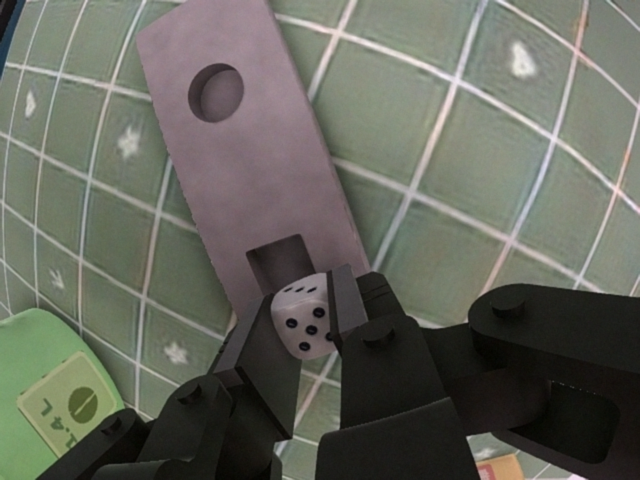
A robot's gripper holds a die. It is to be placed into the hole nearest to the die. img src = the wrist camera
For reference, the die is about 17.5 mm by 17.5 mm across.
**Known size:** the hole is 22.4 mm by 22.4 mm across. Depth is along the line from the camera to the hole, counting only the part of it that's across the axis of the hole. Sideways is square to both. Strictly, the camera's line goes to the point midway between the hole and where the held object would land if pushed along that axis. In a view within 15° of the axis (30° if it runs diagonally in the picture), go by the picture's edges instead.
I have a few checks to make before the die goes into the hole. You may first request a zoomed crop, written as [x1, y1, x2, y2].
[220, 170, 450, 400]
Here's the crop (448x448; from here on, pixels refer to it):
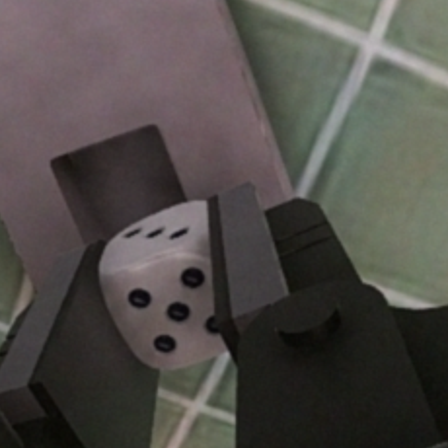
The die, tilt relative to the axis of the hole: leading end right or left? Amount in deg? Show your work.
Leading end at (182, 258)
10 mm back along its center line: (180, 287)
If it were straight, that would be at (172, 288)
The difference has a component of 6.0 px right
At about 7.05 px/mm, that's 6.0 / 7.05 = 0.9 mm
Its rear end leans asin(0.9 / 10) = 5° that way, so its leading end points left
So: Left, 5 deg
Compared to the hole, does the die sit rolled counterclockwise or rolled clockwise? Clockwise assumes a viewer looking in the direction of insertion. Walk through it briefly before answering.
Across its leading end, its midline runs from (132, 278) to (233, 237)
Matched to the hole, that would run from (130, 274) to (234, 240)
So it's rolled about 4° counterclockwise
So: Counterclockwise
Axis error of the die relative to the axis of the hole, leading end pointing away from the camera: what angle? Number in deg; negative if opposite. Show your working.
Leading end at (182, 258)
10 mm back along its center line: (180, 287)
If it were straight, that would be at (172, 288)
The difference has a component of 3.8 px towards the camera
At about 6.13 px/mm, that's 3.8 / 6.13 = 0.6 mm
Its rear end leans asin(0.6 / 10) = 3° that way, so its leading end points away from the camera
So: 3
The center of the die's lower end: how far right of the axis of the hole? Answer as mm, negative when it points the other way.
13.5
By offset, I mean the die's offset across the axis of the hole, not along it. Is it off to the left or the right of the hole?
right
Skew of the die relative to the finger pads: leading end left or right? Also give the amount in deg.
0 deg
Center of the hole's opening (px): (123, 196)
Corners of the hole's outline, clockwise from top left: (47, 159), (156, 121), (200, 233), (93, 263)
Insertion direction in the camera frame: [0.11, -0.25, 0.96]
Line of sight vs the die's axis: 25 deg
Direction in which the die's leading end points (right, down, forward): [0.01, -0.23, 0.97]
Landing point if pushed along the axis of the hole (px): (195, 214)
